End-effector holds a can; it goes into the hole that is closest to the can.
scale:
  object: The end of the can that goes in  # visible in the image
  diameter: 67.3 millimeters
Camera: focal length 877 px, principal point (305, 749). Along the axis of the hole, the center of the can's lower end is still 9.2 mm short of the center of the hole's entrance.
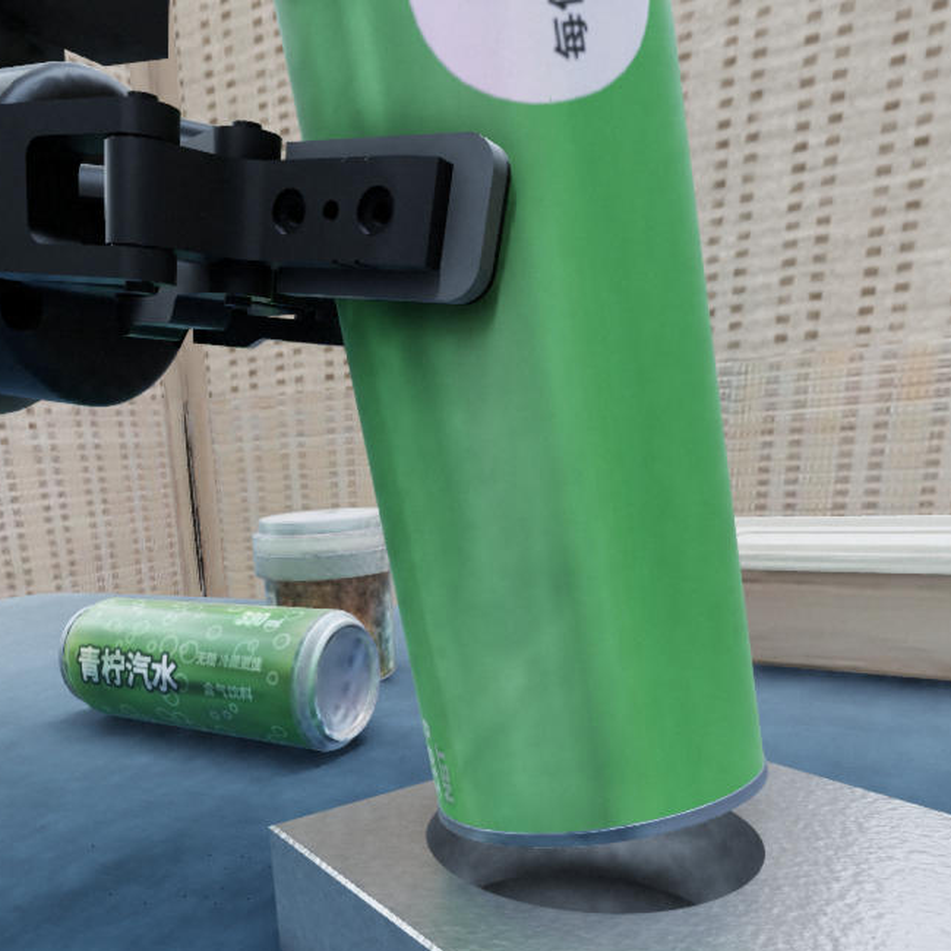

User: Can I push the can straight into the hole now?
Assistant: No. Swing the can's top 10° right and 4° toward the camera, pivoting on its lower end. Move the can 1.2 mm left and 3.4 mm toward the camera. Then guide it straight in.

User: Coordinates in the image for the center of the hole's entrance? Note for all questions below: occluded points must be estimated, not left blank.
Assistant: (586, 832)

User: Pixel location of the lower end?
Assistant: (593, 788)

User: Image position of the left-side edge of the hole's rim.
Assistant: (428, 823)

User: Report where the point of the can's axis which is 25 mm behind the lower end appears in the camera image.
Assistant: (574, 676)

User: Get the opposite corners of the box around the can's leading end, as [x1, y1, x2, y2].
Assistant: [439, 741, 768, 848]

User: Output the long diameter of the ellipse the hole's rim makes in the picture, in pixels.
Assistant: 339

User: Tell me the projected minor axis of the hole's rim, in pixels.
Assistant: 137

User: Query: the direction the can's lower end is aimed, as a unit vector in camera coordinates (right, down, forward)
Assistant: [0.23, 0.95, 0.21]

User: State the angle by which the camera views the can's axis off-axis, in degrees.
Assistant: 72

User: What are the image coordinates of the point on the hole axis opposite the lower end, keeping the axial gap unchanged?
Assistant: (587, 793)

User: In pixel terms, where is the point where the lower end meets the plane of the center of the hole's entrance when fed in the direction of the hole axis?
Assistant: (592, 826)
